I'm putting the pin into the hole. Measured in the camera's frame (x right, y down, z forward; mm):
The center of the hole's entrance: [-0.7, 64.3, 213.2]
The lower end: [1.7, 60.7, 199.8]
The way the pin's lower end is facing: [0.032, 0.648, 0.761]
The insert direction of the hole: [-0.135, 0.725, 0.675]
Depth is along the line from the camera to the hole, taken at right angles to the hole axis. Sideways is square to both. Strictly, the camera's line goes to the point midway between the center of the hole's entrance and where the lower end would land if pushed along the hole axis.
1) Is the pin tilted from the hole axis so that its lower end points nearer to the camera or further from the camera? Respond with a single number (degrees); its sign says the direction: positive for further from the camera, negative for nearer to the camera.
8.7
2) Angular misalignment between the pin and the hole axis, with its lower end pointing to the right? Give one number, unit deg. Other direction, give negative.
7.7
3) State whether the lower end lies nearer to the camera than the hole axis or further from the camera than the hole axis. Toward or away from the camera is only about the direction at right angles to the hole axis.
nearer
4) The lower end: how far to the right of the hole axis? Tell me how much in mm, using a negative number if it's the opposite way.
2.4
